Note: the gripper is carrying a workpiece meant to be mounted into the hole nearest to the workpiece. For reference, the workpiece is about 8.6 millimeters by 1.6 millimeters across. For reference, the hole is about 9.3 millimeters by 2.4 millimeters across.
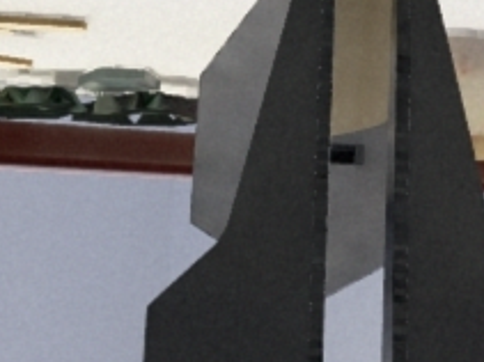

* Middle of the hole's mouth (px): (321, 153)
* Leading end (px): (352, 125)
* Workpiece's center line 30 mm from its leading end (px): (359, 26)
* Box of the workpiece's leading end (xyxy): [317, 111, 386, 138]
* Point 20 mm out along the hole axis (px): (321, 142)
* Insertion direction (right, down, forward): [-0.04, 0.22, 0.97]
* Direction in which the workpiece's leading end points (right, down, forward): [-0.05, 0.46, 0.89]
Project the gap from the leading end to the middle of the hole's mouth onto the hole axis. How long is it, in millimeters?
Unclear when looking along the axis: probably 17 to 38 mm. A side view would settle it.
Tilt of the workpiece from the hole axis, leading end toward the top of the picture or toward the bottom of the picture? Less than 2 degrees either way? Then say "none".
Down
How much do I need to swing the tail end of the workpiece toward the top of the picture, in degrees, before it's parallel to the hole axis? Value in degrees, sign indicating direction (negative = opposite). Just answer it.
-14.2
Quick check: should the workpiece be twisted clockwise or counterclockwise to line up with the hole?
clockwise
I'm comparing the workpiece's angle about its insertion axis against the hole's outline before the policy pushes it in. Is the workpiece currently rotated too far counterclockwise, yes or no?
Yes.
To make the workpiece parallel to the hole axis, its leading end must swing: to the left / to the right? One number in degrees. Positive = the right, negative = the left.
0.5
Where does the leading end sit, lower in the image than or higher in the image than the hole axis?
Higher
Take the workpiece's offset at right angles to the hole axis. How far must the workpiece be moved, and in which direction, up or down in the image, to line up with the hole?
2 mm down
